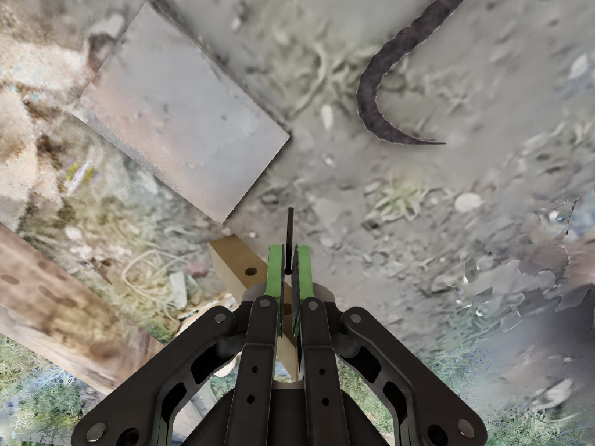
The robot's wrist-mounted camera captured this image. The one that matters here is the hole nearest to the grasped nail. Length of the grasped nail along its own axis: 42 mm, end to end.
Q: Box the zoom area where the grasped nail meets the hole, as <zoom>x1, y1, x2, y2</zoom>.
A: <zoom>250, 230, 360, 340</zoom>
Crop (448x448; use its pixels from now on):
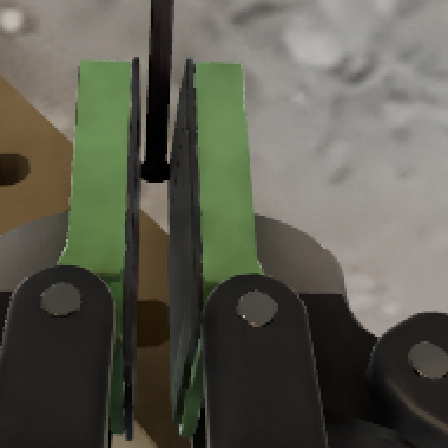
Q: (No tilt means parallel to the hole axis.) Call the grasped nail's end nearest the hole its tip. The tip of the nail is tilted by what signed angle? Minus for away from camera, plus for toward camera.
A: +9°
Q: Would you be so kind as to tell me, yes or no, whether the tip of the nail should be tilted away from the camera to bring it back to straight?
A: Yes
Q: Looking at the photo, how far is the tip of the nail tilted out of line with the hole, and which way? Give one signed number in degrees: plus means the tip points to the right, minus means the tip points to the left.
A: -4°
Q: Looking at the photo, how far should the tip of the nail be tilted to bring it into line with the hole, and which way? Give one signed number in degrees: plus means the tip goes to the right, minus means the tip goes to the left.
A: 4°
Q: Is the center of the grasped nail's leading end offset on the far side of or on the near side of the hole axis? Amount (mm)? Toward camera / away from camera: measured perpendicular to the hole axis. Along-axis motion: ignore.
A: 0.0 mm
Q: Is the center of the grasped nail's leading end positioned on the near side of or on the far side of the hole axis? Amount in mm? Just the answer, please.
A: 0.0 mm
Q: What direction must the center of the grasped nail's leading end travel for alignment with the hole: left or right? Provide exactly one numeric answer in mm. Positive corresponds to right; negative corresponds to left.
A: -2.3
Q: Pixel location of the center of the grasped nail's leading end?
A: (155, 174)
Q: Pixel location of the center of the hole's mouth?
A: (147, 322)
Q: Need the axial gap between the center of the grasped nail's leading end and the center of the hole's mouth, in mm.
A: 31.0 mm
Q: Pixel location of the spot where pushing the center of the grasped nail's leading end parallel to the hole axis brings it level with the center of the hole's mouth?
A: (161, 321)
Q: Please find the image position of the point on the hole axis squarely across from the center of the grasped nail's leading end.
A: (139, 175)
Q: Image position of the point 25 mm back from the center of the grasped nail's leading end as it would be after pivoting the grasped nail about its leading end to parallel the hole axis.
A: (149, 34)
